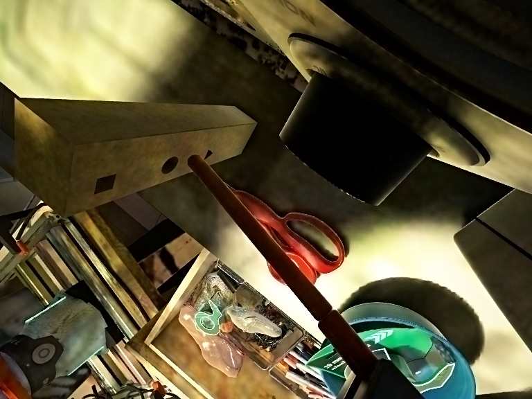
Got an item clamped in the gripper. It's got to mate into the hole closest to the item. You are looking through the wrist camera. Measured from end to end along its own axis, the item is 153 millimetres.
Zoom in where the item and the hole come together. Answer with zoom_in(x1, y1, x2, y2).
zoom_in(140, 100, 260, 220)
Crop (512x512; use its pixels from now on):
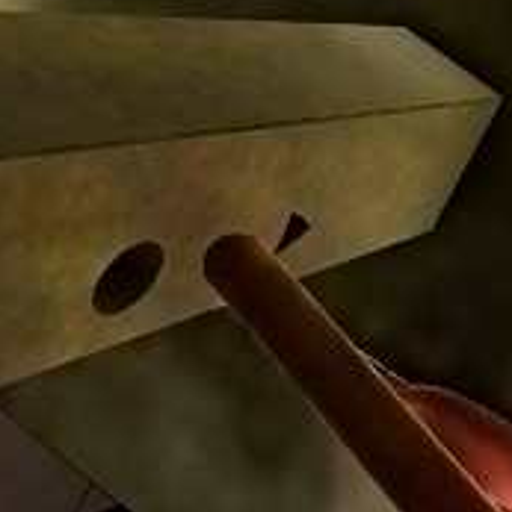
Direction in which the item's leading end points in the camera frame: [-0.63, -0.69, 0.36]
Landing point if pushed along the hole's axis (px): (179, 217)
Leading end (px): (227, 253)
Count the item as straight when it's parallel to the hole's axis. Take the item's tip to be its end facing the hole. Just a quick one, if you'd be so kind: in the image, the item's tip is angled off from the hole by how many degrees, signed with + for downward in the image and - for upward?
-11.1°
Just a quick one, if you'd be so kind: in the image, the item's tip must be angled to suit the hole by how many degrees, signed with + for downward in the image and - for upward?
+11.1°
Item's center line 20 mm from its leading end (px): (311, 352)
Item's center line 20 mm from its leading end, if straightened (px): (345, 342)
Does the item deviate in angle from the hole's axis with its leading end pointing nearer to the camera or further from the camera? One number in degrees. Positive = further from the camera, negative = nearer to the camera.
15.4
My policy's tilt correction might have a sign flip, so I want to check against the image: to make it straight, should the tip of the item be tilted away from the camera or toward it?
The tip should be tilted toward the camera.
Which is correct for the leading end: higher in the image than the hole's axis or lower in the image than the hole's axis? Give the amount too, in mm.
11 mm higher
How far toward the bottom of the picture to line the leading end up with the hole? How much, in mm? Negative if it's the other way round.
11
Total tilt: 18.9°
